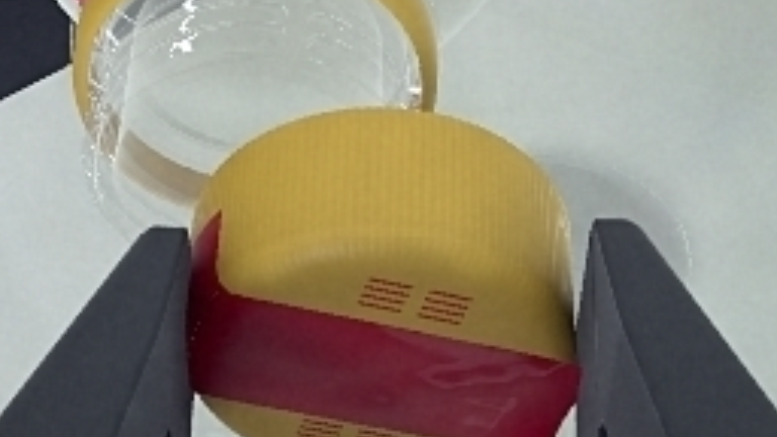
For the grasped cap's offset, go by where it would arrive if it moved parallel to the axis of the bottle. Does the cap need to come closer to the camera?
Yes.
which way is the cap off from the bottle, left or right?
right
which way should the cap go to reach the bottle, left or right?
left
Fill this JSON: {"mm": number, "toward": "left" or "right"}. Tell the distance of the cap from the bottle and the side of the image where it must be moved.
{"mm": 11, "toward": "left"}
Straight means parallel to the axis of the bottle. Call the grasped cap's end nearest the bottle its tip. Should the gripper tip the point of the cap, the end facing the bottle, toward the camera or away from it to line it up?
Away from it
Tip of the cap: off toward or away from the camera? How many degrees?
Toward, 4°
